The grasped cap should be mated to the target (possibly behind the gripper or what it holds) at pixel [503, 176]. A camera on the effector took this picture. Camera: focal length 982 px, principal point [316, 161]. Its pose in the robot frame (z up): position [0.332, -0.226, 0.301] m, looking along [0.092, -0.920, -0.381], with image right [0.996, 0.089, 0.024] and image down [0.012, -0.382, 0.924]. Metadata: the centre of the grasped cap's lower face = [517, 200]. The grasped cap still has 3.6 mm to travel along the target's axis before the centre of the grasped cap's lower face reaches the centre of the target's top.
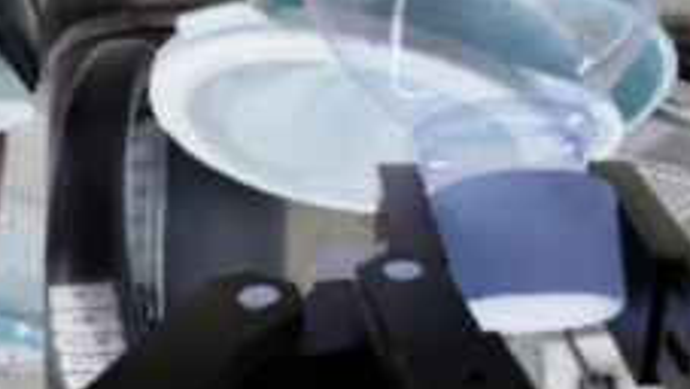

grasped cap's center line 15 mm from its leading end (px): [525, 292]
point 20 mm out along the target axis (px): [515, 299]
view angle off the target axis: 69°
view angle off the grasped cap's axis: 72°
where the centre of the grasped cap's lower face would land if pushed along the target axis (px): [514, 179]
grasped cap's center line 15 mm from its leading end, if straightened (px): [527, 292]
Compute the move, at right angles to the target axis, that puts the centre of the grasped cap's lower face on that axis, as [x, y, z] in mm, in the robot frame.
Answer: [-2.3, 1.4, 0.0]
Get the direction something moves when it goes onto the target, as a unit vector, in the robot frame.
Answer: [0.00, 0.00, -1.00]
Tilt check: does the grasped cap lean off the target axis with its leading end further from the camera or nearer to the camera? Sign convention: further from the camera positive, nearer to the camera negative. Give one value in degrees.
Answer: -1
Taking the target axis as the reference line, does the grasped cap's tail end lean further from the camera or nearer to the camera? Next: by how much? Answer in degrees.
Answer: further, 1°
